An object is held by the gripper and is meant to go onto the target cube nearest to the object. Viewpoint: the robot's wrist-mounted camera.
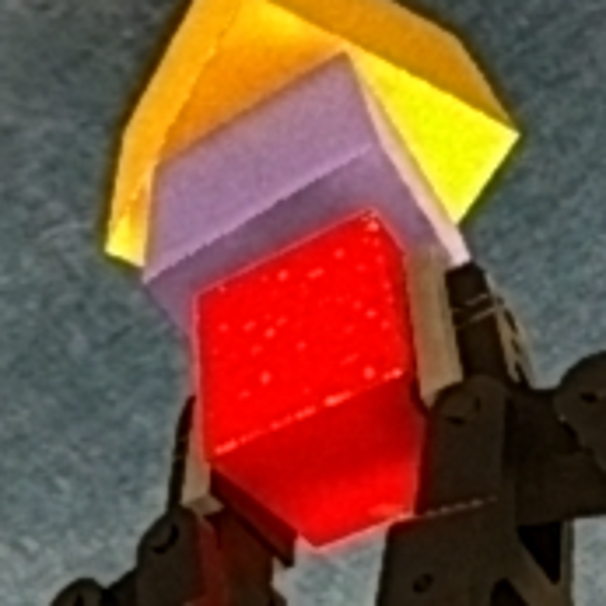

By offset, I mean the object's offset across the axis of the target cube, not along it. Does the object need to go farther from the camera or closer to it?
Farther from the camera, by 5.3 mm.

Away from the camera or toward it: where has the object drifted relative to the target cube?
Toward it

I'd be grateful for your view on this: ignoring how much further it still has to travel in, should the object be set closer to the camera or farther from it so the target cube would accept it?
farther

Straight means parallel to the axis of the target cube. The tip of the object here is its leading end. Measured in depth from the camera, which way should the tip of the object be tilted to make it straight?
Away from the camera

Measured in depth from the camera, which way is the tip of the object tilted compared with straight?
Toward the camera

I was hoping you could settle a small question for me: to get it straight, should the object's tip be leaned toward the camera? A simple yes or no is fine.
No
